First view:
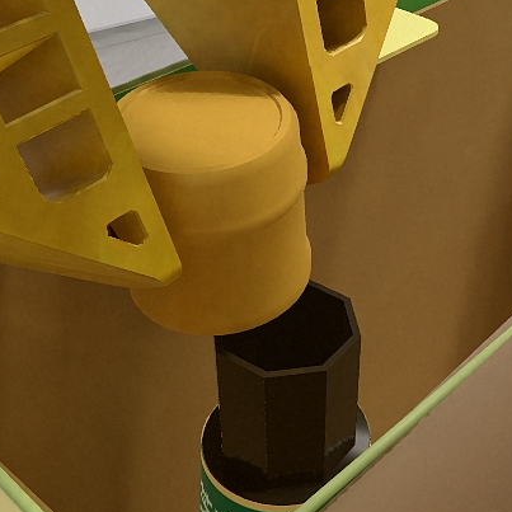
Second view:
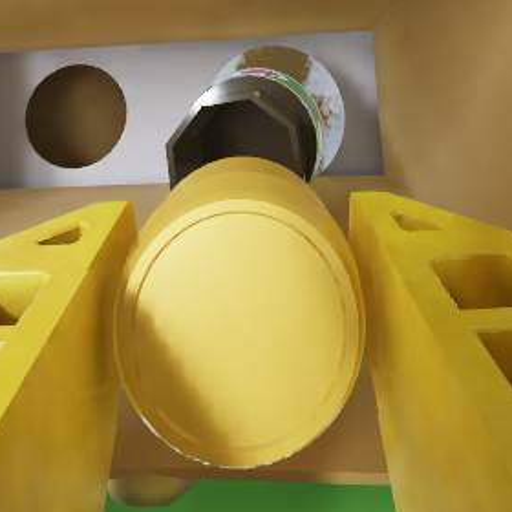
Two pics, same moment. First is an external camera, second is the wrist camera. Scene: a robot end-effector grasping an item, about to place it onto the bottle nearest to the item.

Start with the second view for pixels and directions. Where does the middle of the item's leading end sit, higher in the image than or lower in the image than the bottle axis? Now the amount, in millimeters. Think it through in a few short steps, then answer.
Leading end at (242, 253), bottle at (233, 163)
Gap along the axis ≈ 6.1 mm
Pushed straight on, it lands at (246, 244)
Its miss has a component of 80.8 px toward the bottom of the picture
Scale that way ≈ 5.47 px/mm
Offset = 80.8 / 5.47 = 14.8 mm
Answer: Lower, 14.8 mm
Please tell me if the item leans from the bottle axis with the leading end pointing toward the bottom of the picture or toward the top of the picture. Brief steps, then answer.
Leading end at (242, 253)
30 mm back along its center line: (239, 315)
If it were straight, that would be at (217, 322)
The difference has a component of 7.5 px toward the top of the picture
At about 8.47 px/mm, that's 7.5 / 8.47 = 0.9 mm
Its back end leans asin(0.9 / 30) = 2° that way, so its leading end points toward the bottom of the picture
Answer: Down
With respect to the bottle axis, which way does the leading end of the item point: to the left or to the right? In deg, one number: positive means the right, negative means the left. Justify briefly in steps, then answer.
Leading end at (242, 253)
30 mm back along its center line: (239, 315)
If it were straight, that would be at (217, 322)
The difference has a component of 22.3 px to the right
At about 7.65 px/mm, that's 22.3 / 7.65 = 2.9 mm
Its back end leans asin(2.9 / 30) = 6° that way, so its leading end points to the left
Answer: -6
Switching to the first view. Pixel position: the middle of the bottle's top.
(285, 324)
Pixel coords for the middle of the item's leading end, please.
(221, 269)
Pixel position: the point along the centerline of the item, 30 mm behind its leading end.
(202, 137)
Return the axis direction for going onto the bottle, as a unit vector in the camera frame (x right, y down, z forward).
[-0.07, 0.81, 0.59]
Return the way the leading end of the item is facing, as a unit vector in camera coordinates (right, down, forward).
[-0.03, 0.75, 0.66]
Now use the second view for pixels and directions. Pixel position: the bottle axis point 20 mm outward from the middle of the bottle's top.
(218, 180)
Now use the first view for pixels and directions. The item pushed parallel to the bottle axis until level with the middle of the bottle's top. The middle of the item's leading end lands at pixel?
(222, 293)
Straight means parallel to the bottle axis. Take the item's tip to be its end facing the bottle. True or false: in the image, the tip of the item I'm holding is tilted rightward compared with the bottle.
True
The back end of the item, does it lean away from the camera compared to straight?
No
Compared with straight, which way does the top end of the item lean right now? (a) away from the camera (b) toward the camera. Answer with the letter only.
b
